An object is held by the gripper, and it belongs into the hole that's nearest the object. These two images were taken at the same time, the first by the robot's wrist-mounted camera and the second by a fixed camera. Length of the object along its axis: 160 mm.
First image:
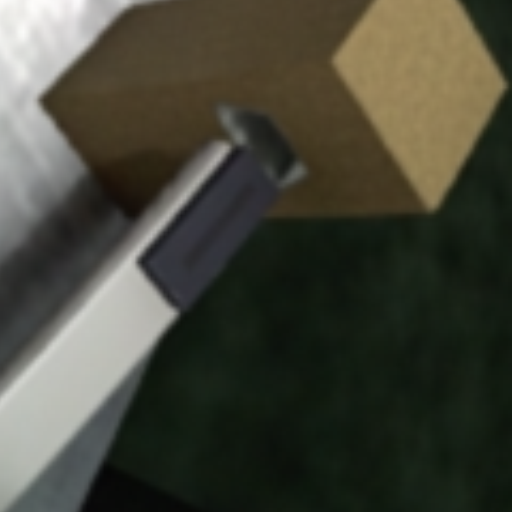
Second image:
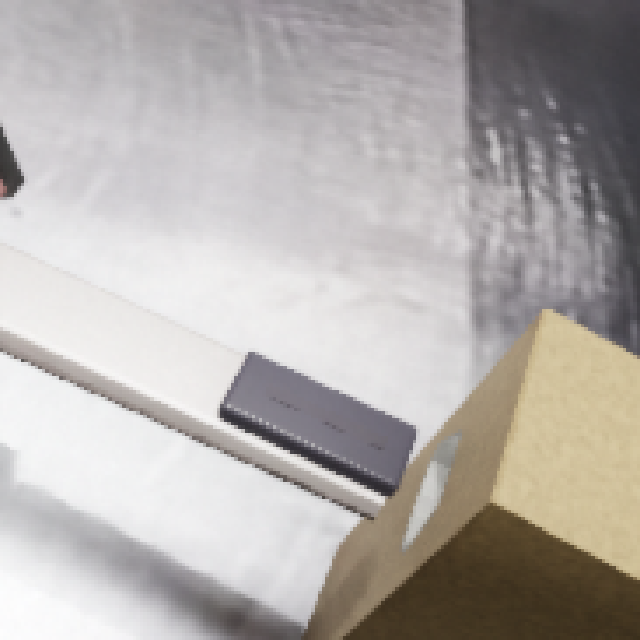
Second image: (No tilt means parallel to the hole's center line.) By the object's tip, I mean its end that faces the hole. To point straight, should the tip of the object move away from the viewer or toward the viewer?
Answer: away
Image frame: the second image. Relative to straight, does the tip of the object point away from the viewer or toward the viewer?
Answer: toward
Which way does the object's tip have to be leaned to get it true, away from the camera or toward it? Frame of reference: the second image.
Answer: Away
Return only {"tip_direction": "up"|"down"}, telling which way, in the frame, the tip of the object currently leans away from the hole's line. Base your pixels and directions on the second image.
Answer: {"tip_direction": "up"}
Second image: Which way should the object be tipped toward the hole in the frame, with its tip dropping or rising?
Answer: dropping
